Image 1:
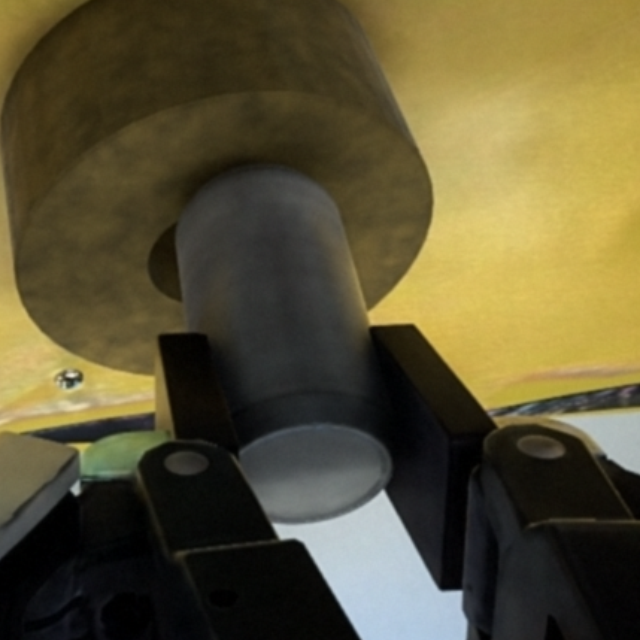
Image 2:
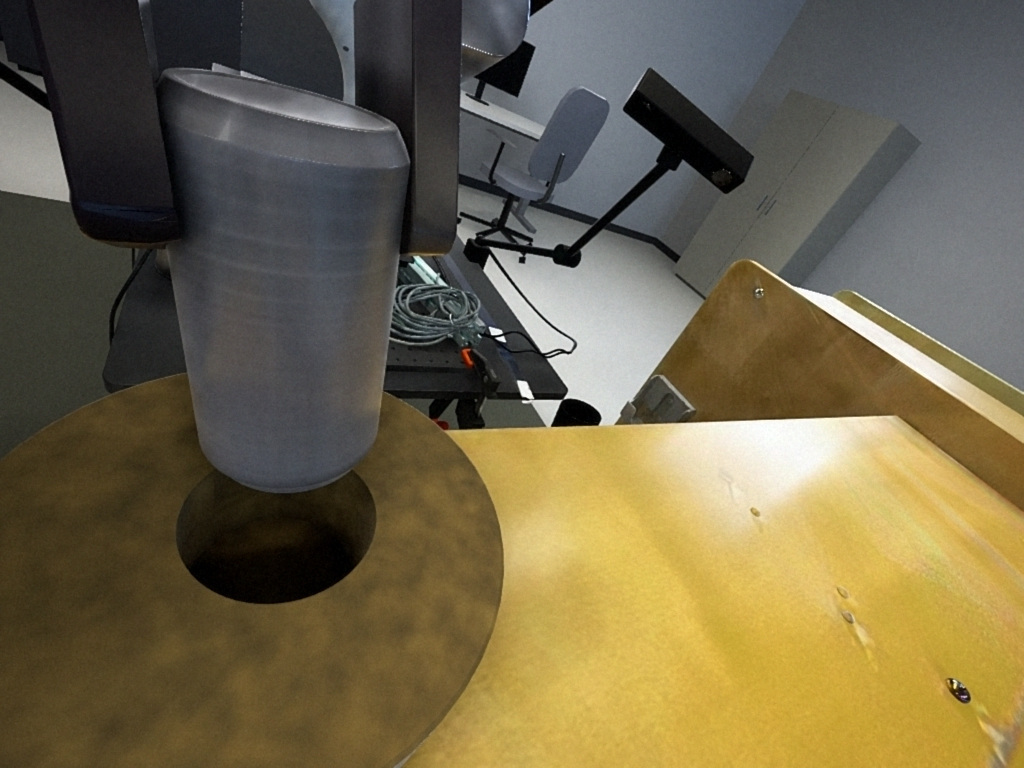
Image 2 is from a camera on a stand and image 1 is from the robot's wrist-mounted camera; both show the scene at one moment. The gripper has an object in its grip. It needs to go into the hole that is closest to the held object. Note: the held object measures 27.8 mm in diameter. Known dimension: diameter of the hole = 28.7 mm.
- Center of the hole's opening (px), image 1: [225, 256]
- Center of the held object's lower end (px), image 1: [254, 217]
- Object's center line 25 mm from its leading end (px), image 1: [275, 323]
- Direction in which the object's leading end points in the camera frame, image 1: [-0.04, -0.69, 0.72]
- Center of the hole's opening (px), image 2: [286, 515]
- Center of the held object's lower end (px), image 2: [295, 441]
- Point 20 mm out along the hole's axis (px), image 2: [302, 430]
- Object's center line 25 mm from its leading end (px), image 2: [294, 319]
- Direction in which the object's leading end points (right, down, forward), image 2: [-0.26, 0.80, 0.54]
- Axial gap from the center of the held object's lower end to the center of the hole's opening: 2.9 mm
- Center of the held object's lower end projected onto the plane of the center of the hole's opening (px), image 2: [293, 452]
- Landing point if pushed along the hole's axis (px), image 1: [250, 205]
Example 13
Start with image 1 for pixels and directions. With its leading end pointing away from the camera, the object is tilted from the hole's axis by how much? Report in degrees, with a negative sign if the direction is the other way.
7
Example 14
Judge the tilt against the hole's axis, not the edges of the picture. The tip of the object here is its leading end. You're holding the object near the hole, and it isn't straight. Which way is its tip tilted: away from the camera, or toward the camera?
away
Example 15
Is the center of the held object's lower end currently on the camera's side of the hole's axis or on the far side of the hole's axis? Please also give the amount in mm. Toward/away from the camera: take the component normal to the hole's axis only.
11.5 mm to the camera's side
